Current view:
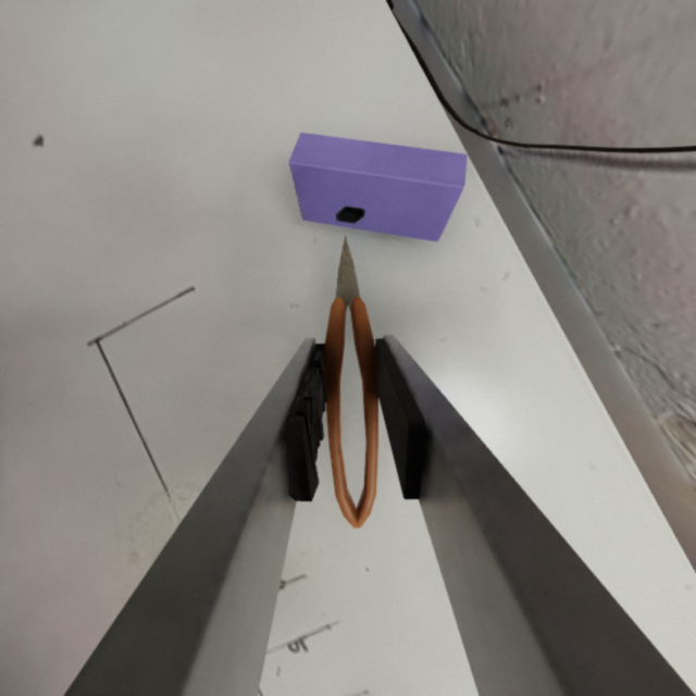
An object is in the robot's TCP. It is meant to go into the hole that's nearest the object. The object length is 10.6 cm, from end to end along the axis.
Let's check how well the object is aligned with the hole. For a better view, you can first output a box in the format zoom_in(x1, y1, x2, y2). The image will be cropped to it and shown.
zoom_in(260, 190, 390, 320)
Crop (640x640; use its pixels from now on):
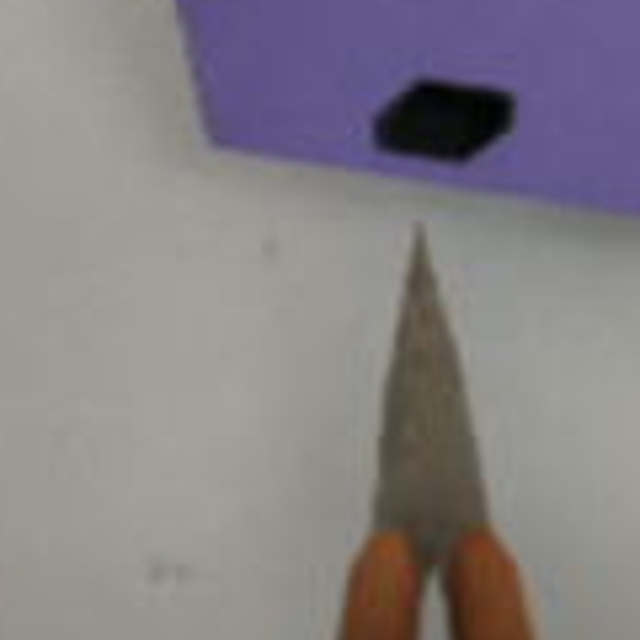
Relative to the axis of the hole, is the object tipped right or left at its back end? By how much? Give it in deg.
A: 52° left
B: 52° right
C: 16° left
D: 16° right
D
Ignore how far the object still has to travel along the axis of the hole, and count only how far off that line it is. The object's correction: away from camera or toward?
Away from the camera.
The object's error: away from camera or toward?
Toward the camera.
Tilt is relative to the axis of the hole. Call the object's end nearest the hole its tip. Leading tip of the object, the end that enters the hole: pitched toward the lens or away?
Toward the lens
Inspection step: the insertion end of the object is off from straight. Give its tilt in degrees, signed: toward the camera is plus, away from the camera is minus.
8°
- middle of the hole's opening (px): (442, 122)
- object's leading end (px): (417, 224)
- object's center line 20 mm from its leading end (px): (428, 461)
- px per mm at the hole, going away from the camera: 9.6
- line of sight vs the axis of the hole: 44°
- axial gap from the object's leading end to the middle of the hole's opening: 12.5 mm
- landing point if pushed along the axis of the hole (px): (449, 108)
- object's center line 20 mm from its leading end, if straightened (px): (361, 432)
